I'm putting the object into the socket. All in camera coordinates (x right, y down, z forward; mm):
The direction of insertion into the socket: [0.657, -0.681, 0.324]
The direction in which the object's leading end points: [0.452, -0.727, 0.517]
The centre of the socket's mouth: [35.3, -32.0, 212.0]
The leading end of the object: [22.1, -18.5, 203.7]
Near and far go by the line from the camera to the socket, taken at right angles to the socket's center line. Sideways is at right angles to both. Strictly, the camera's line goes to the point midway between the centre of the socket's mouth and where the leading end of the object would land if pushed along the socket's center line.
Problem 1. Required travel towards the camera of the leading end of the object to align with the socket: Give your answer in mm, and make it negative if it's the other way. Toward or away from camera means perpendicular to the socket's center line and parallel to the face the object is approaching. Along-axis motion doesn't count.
-1.7
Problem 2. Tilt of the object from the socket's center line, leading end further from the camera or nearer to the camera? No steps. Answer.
further
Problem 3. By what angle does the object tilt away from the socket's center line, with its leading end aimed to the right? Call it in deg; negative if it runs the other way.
-11
